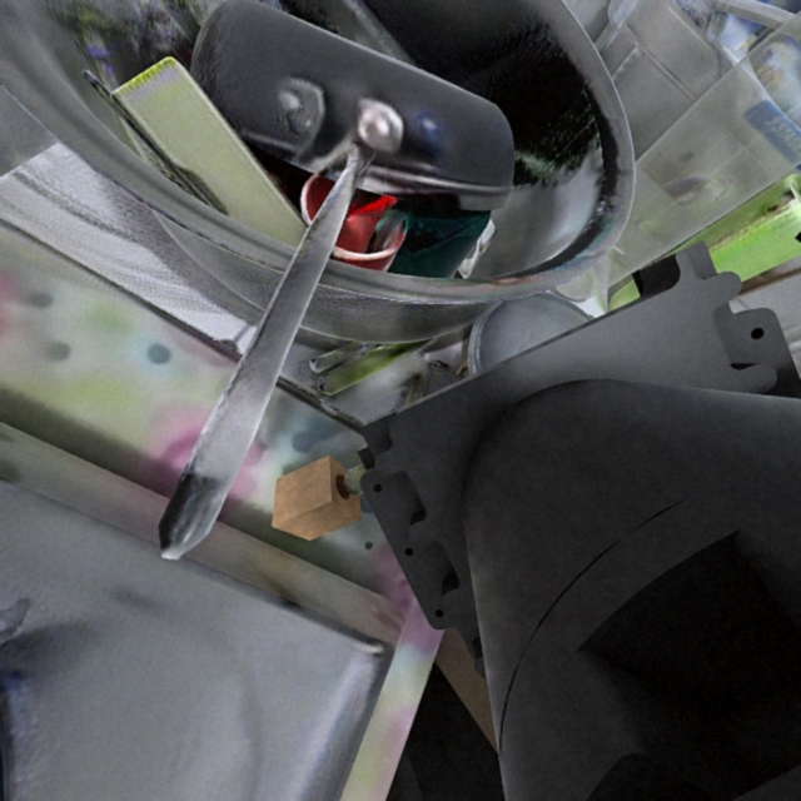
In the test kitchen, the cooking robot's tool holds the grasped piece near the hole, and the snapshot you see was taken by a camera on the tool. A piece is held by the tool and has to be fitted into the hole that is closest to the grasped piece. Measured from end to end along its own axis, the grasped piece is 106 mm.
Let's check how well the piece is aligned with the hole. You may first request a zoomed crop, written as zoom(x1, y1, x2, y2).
zoom(280, 450, 410, 580)
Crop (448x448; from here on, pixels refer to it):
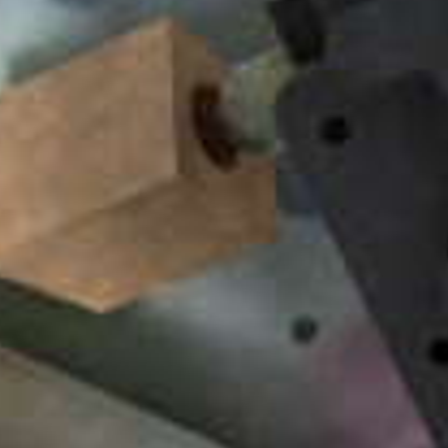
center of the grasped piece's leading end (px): [225, 121]
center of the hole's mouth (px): [215, 125]
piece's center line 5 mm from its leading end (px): [250, 110]
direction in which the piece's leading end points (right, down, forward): [-0.90, 0.42, 0.14]
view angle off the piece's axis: 65.8°
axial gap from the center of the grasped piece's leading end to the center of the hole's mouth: 1.3 mm
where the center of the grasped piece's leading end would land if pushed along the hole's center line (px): [219, 124]
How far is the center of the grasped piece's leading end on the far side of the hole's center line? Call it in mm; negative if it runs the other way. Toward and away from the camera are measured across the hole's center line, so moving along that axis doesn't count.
+1.6
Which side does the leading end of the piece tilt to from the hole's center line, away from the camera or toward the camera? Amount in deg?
toward, 1.1°
